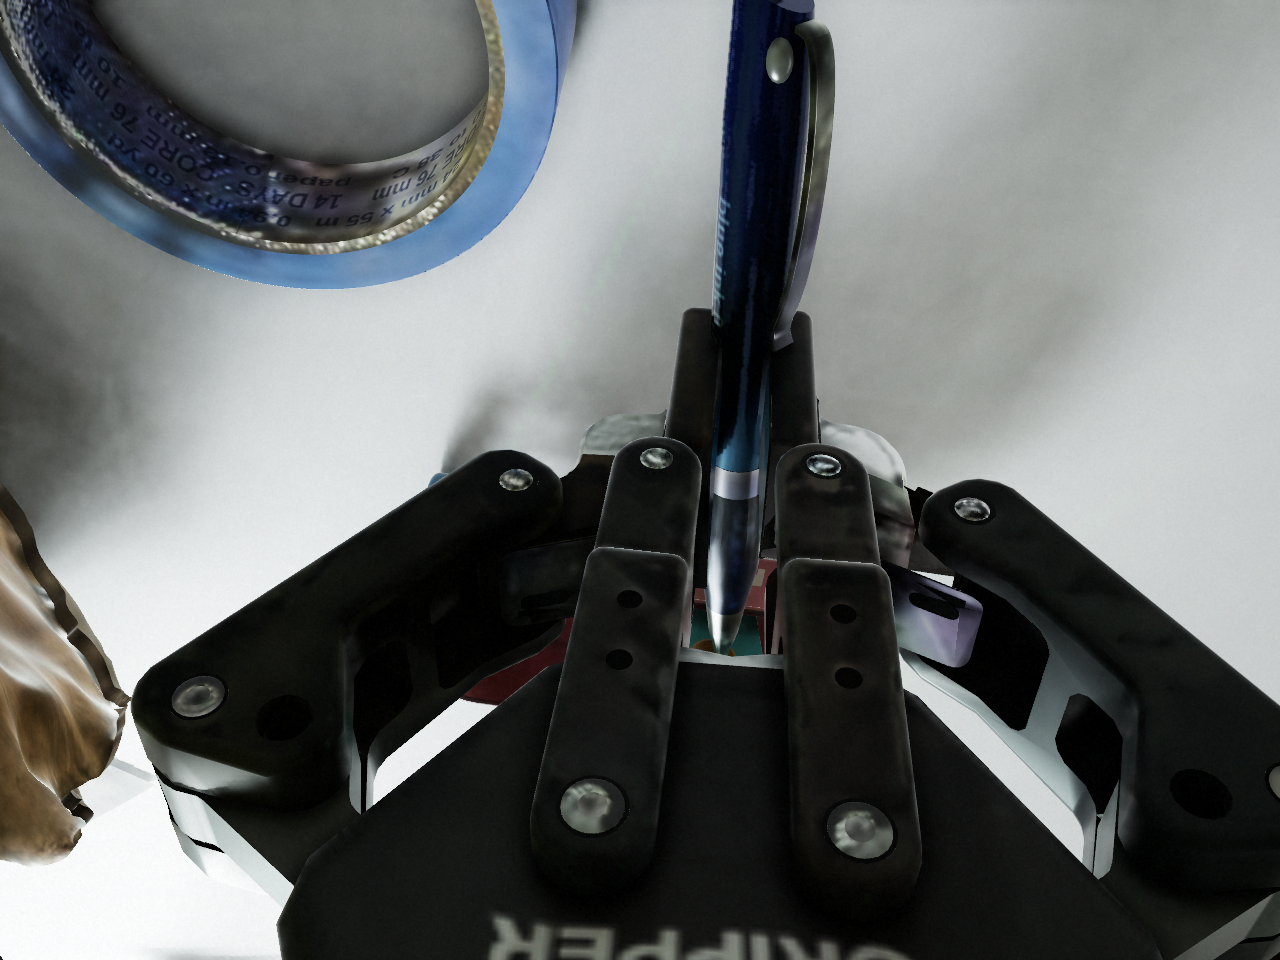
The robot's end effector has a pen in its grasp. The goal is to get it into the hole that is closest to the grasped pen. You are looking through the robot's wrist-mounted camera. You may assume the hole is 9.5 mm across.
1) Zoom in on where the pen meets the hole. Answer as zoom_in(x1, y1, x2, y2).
zoom_in(620, 530, 860, 770)
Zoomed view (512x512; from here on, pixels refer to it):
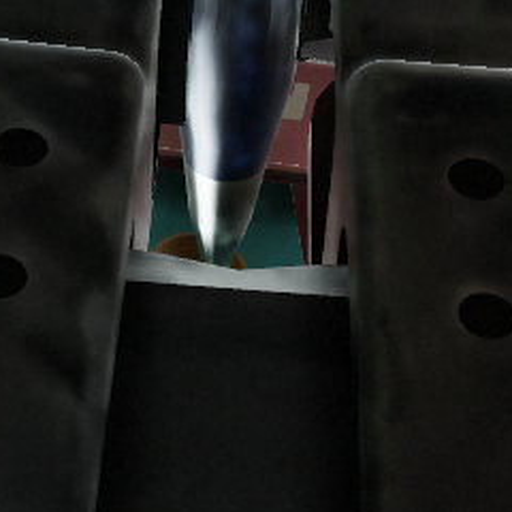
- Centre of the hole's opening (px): [198, 277]
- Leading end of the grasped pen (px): [216, 263]
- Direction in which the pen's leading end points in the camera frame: [-0.01, 0.75, 0.66]
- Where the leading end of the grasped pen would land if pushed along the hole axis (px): [194, 324]
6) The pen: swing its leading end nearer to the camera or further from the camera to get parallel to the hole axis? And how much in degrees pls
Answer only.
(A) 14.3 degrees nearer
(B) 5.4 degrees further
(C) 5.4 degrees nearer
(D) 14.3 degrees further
B
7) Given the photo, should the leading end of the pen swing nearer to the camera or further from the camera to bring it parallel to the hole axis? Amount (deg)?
Further, 5.4 degrees
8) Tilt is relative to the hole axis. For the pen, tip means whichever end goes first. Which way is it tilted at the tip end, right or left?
right
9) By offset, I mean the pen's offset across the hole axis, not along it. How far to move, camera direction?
5 mm away from the camera.
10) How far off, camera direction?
5 mm too close to the camera.
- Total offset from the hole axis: 5 mm
